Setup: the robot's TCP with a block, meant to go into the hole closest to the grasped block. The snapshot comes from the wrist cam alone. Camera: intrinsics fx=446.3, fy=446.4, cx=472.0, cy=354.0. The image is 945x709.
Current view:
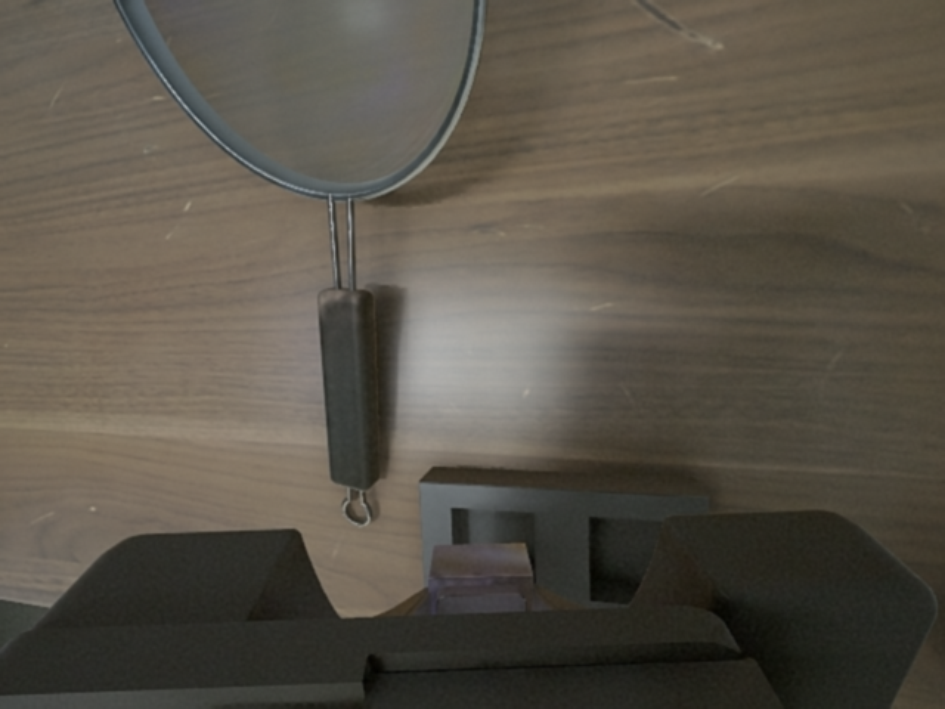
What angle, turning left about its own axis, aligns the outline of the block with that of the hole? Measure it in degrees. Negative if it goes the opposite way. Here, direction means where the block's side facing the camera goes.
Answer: 1

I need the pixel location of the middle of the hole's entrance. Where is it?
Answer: (492, 550)

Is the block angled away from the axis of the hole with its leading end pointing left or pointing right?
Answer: Left

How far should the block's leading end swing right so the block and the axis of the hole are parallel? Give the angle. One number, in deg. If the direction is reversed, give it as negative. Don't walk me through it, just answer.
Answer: 13

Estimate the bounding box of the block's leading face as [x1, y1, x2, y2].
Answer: [432, 542, 526, 631]

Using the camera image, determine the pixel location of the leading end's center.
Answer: (480, 587)

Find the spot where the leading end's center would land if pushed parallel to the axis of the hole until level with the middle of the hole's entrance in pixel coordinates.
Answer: (492, 551)

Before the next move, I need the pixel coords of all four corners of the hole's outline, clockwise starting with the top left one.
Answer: (450, 507), (534, 512), (536, 595), (454, 586)

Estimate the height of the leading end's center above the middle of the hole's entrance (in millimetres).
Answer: 23.9 mm

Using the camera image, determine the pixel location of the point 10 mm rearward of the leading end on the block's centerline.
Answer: (480, 606)

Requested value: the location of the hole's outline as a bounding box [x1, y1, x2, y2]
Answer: [450, 507, 536, 595]
